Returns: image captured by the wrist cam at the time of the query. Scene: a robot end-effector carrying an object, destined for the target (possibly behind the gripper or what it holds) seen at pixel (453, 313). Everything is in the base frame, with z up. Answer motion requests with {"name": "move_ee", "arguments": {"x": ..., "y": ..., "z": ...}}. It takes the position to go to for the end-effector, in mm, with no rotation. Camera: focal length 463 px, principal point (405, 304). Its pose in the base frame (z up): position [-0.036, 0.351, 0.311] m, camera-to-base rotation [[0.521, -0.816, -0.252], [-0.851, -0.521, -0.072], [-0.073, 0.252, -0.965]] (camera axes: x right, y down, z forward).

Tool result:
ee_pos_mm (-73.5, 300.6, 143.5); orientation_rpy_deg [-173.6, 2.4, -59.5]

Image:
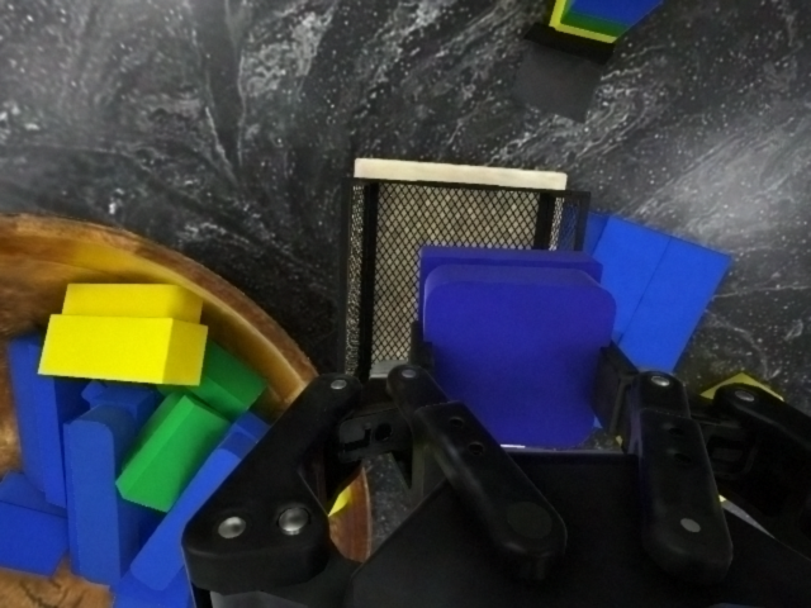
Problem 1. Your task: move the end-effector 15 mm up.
{"name": "move_ee", "arguments": {"x": -73.5, "y": 300.6, "z": 158.5}}
